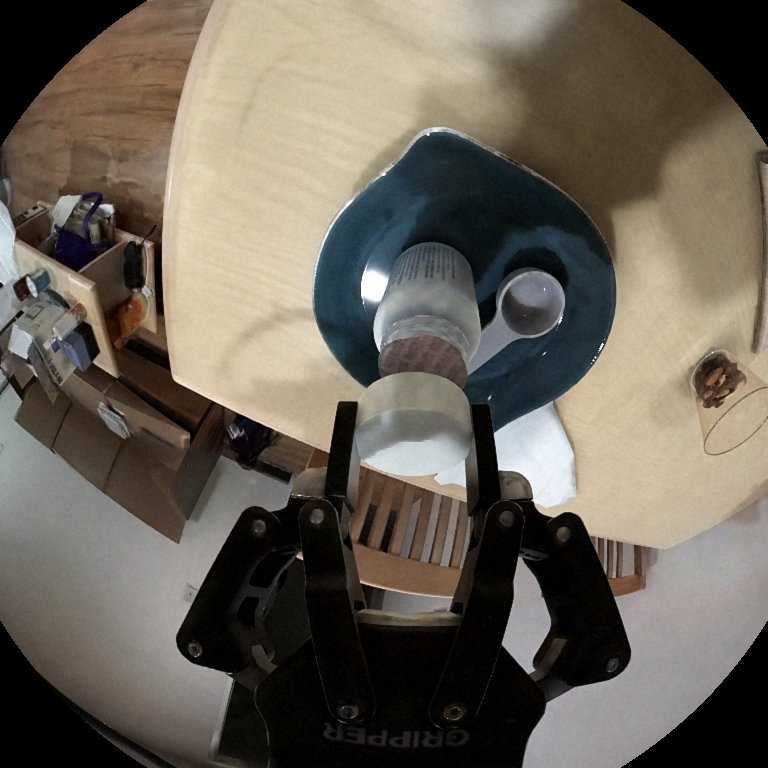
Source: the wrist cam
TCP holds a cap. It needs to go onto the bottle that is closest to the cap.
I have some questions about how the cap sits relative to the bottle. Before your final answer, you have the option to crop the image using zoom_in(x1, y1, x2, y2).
zoom_in(300, 310, 500, 510)
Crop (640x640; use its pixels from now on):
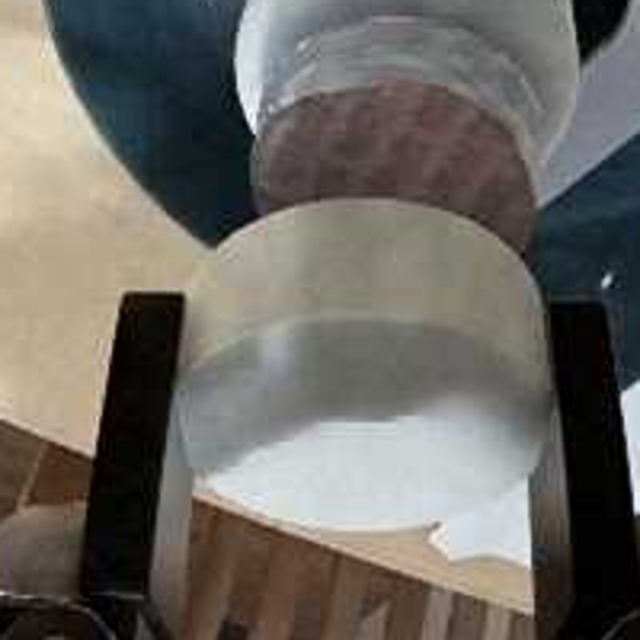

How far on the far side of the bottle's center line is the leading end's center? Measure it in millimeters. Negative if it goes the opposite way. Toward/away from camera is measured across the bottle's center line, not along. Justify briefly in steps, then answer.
Leading end at (363, 328), bottle at (394, 198)
Gap along the axis ≈ 13.8 mm
Pushed straight on, it lands at (374, 248)
Its miss has a component of 52.7 px away from the camera
Scale that way ≈ 5.55 px/mm
Offset = 52.7 / 5.55 = 9.5 mm
So: +9.5

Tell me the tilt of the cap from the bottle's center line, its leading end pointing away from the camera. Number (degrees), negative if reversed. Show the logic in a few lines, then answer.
Leading end at (363, 328)
10 mm back along its center line: (362, 393)
If it were straight, that would be at (354, 393)
The difference has a component of 0.5 px toward the camera
At about 5.01 px/mm, that's 0.5 / 5.01 = 0.1 mm
Its rear end leans asin(0.1 / 10) = 1° that way, so its leading end points away from the camera
So: +1

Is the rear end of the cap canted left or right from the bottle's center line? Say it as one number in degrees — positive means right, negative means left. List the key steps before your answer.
Leading end at (363, 328)
10 mm back along its center line: (362, 393)
If it were straight, that would be at (354, 393)
The difference has a component of 8.3 px right
At about 8.56 px/mm, that's 8.3 / 8.56 = 1.0 mm
Its rear end leans asin(1.0 / 10) = 6° that way, so its leading end points left
So: +6
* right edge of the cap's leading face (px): (538, 337)
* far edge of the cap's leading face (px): (350, 428)
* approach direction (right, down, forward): [0.17, -0.70, 0.69]
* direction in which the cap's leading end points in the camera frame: [0.07, -0.70, 0.71]
